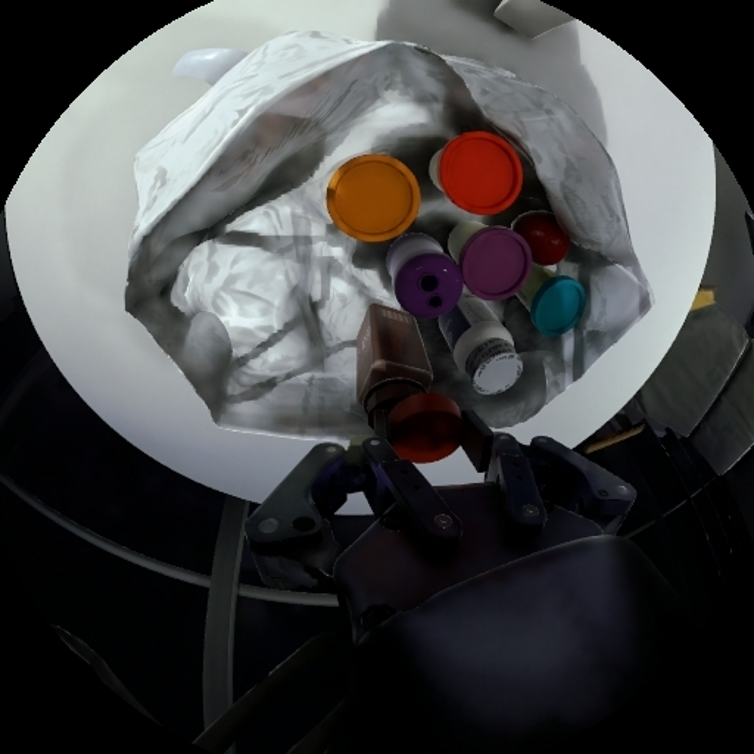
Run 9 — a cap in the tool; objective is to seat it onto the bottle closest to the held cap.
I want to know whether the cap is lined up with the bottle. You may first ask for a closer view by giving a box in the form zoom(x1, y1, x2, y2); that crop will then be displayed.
zoom(310, 310, 500, 500)
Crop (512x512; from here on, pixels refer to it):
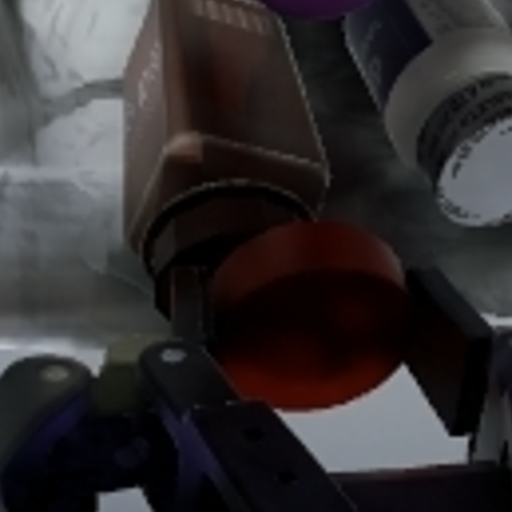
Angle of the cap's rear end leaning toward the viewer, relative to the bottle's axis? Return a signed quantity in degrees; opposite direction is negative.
9
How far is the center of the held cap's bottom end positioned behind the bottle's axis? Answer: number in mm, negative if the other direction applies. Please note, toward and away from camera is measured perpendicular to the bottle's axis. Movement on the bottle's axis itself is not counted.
-1.0
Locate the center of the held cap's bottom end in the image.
[305, 300]
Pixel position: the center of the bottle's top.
[236, 290]
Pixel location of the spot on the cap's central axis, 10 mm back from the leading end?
[312, 332]
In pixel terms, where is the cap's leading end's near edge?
[294, 221]
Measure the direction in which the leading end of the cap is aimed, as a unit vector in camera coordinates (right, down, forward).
[-0.01, -0.54, 0.84]
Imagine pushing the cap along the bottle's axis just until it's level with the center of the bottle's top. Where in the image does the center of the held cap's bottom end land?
[300, 276]
